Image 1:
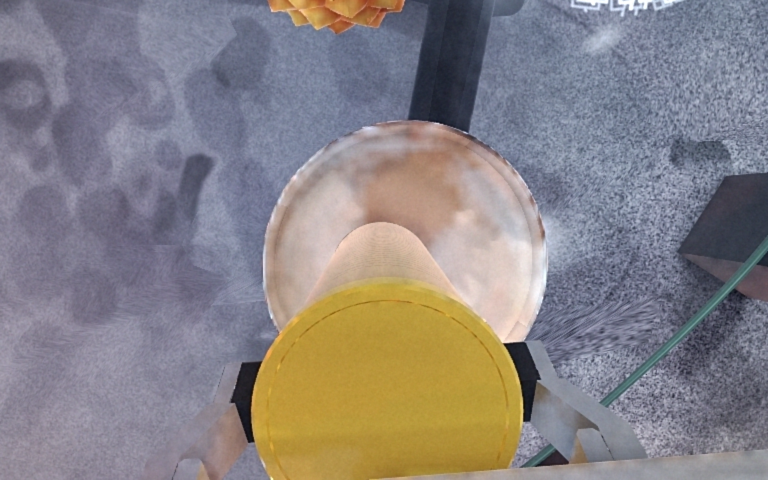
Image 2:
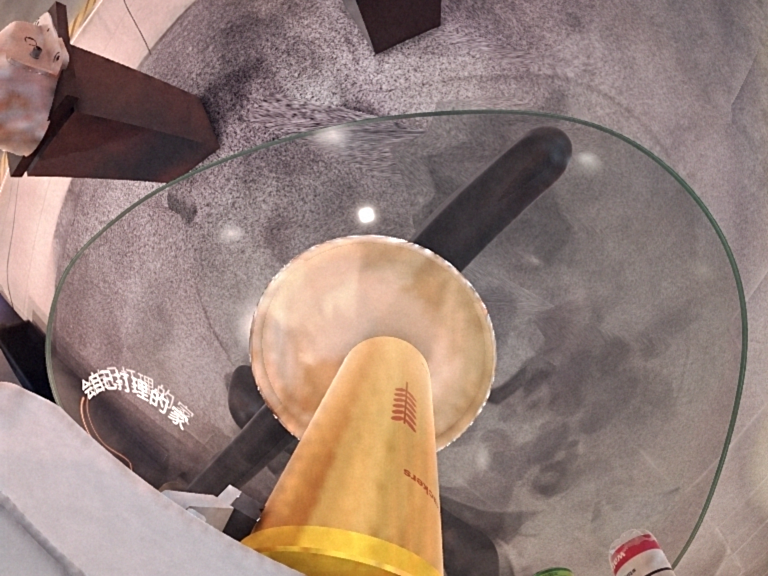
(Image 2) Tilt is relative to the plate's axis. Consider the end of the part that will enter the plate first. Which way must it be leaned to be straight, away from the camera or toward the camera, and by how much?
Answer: Toward the camera, 2°

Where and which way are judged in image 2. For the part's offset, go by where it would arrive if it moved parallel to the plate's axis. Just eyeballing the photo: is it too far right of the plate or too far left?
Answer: It's too far right.

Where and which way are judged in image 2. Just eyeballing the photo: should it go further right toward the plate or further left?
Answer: It should go further left.

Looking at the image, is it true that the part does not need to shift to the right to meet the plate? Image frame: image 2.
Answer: Yes

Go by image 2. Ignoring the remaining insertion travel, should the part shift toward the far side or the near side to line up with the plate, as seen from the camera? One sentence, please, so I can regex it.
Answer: It should shift toward the near side.
